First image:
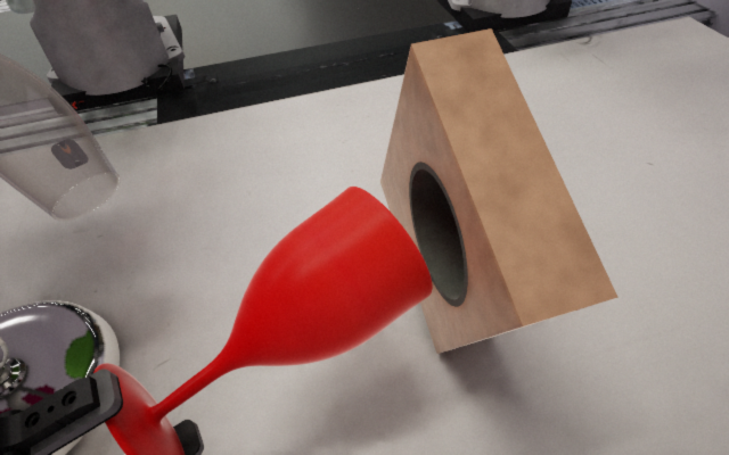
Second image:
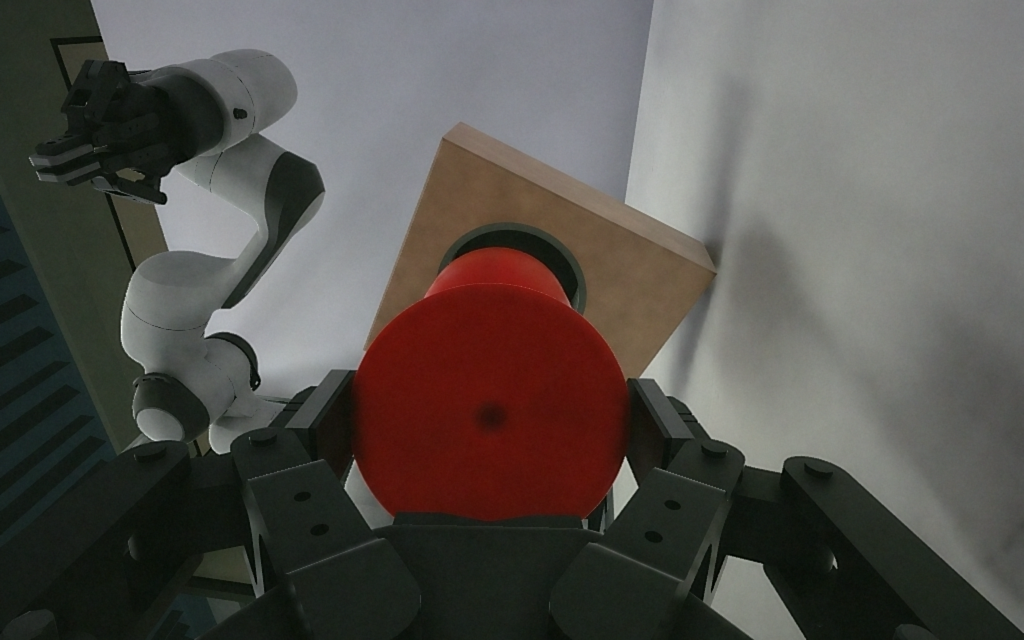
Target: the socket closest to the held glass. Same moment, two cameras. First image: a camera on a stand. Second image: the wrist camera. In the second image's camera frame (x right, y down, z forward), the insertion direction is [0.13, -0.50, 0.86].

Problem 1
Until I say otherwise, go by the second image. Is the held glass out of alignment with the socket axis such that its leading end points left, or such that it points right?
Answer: left
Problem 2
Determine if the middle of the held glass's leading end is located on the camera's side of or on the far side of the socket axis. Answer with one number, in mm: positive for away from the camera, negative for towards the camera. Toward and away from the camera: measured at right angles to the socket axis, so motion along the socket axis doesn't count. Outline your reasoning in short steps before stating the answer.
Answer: The second image: leading end at [496, 320], socket at [510, 294]
The first image: leading end at [386, 242], socket at [434, 234]
Let g be the gap along the axis, d the offset away from the second image's camera, and s the offset to the right in the second image
s ≈ -3.5 mm
In the second image it looks 16.5 mm out along the axis: 0.47 g + 0.88 d + 0.01 s = 16.5
In the first image it looks 30.0 mm out along the axis: 0.96 g + 0.12 d + 0.27 s = 30.0
Solving: g = 32.0 mm, d = 1.7 mm
=> 1.7
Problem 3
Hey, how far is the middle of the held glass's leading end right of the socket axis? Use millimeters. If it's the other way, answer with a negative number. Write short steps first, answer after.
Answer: Leading end at [496, 320], socket at [510, 294]
Gap along the axis ≈ 32.1 mm
Pushed straight in, it lands at [504, 295]
Its miss has a component of 5.5 px left
Scale that way ≈ 1.6 px/mm
Offset = 5.5 / 1.6 = 3.4 mm
=> -3.4
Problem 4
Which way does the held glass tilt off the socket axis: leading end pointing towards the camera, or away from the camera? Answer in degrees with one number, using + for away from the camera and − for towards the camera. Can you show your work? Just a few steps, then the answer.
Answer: Leading end at [496, 320]
50 mm back along its center line: [495, 337]
If it were straight, that would be at [481, 371]
The difference has a component of 31.7 px towards the camera
At about 1.68 px/mm, that's 31.7 / 1.68 = 18.9 mm
Its rear end leans asin(18.9 / 50) = 22° that way, so its leading end points away from the camera
=> 22
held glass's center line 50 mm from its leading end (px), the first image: [322, 290]
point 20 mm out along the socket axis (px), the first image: [405, 242]
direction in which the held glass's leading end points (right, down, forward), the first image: [0.78, -0.56, 0.28]
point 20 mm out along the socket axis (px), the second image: [505, 310]
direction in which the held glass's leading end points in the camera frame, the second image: [-0.02, -0.16, 0.99]
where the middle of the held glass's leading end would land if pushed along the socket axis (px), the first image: [434, 230]
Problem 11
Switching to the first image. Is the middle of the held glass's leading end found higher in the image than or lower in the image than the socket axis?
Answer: higher
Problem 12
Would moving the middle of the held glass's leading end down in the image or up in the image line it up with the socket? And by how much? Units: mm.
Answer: down, 2.8 mm
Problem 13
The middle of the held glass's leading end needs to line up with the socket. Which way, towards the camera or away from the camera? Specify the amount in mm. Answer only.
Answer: away, 2.5 mm
